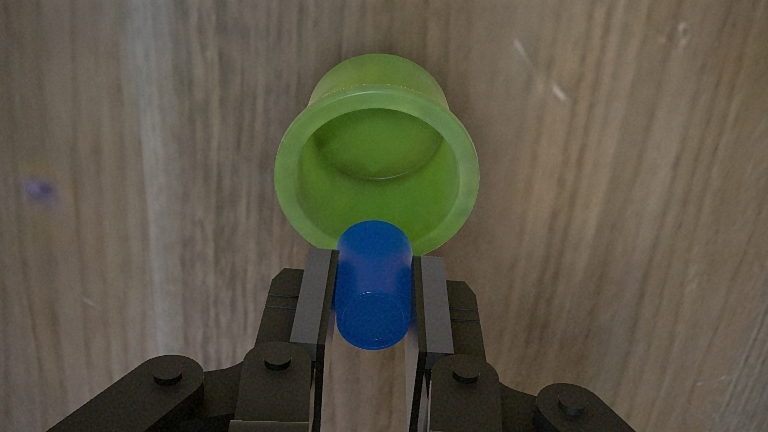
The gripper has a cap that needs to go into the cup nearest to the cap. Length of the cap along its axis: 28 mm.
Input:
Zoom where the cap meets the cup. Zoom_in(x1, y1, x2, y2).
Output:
zoom_in(120, 40, 500, 420)
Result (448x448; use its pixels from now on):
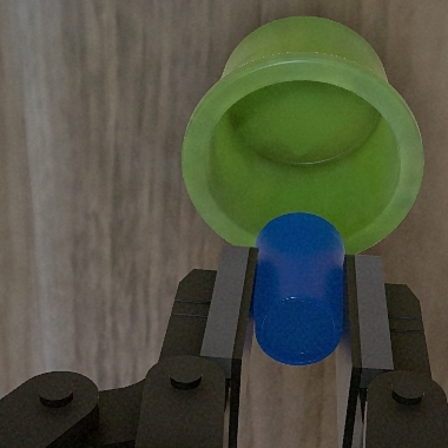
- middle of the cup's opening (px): (302, 169)
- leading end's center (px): (299, 250)
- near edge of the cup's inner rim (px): (304, 81)
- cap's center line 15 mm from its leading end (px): (298, 292)
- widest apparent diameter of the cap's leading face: 91 px
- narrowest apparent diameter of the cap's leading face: 77 px
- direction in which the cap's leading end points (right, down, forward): [0.00, -0.49, 0.87]
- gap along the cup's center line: 17.3 mm
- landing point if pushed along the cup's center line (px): (300, 203)
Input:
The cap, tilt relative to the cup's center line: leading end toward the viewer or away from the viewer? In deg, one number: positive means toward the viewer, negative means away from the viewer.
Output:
-4.7
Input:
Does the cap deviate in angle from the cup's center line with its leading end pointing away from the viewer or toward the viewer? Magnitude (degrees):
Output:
away, 4.7 degrees
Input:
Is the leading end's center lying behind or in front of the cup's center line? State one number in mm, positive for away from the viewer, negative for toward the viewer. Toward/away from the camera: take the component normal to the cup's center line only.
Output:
8.8
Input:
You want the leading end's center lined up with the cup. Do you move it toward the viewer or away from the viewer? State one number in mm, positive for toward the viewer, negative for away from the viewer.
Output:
8.8
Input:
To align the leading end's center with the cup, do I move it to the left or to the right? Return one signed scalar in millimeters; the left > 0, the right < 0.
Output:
-0.3
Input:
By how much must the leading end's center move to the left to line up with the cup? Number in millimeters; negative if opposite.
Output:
-0.3
